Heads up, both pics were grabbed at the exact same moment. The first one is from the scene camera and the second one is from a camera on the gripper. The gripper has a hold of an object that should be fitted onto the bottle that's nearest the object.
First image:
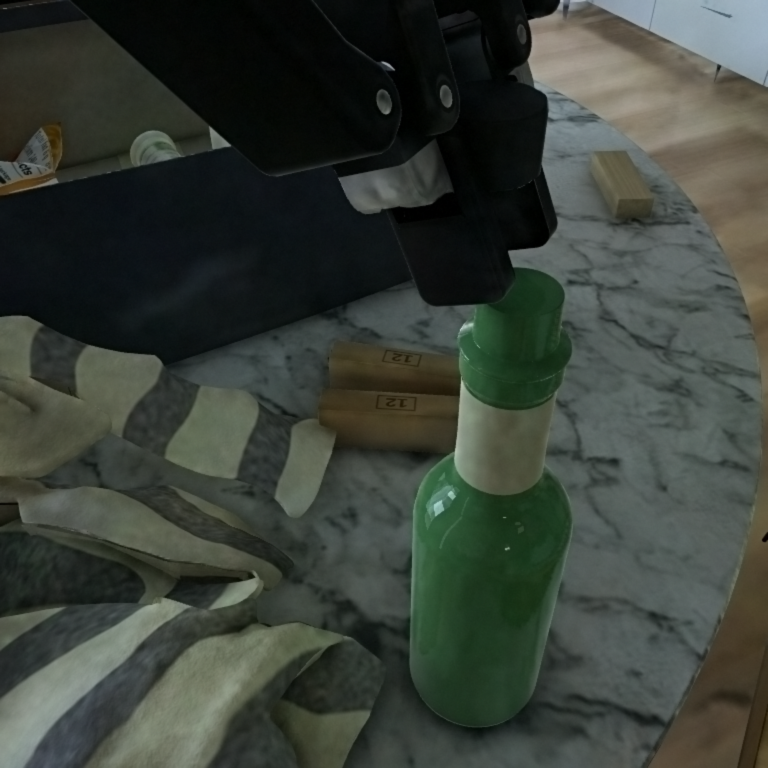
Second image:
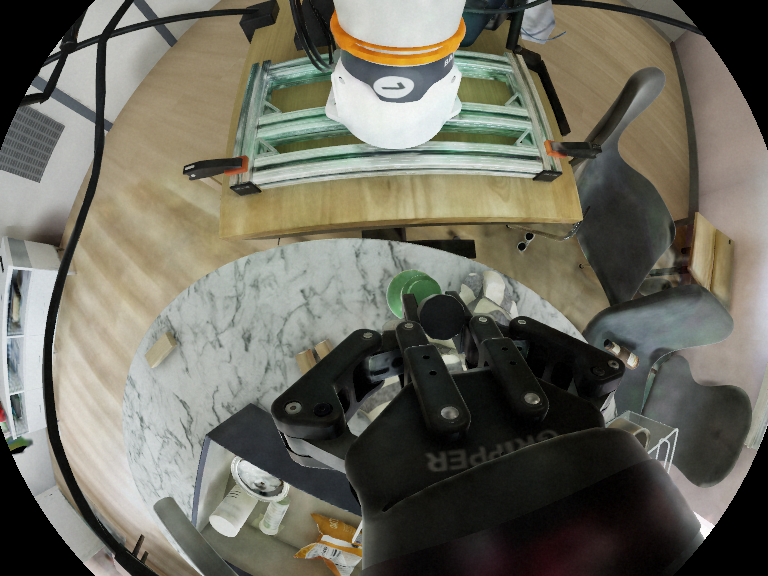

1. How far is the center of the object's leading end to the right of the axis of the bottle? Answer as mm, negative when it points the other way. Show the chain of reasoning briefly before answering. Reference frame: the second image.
Leading end at (437, 315), bottle at (425, 295)
Gap along the axis ≈ 29.1 mm
Pushed straight on, it lands at (428, 312)
Its miss has a component of 3.7 px right
Scale that way ≈ 1.58 px/mm
Offset = 3.7 / 1.58 = 2.3 mm
=> +2.3
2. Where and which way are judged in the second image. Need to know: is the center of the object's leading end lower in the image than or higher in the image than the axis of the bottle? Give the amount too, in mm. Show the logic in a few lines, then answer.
Leading end at (437, 315), bottle at (425, 295)
Gap along the axis ≈ 29.1 mm
Pushed straight on, it lands at (428, 312)
Its miss has a component of 16.6 px toward the bottom of the picture
Scale that way ≈ 1.6 px/mm
Offset = 16.6 / 1.6 = 10.4 mm
=> Lower, 10.4 mm
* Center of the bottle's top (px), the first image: (521, 290)
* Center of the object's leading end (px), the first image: (487, 167)
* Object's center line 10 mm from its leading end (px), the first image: (490, 121)
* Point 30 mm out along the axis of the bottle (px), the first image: (537, 171)
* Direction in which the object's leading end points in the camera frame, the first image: [0.02, 0.74, 0.67]
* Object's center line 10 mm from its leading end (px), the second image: (440, 317)
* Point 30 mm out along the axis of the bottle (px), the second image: (432, 295)
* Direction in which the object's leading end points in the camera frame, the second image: [0.00, 0.02, 1.00]
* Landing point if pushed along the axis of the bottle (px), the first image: (477, 281)
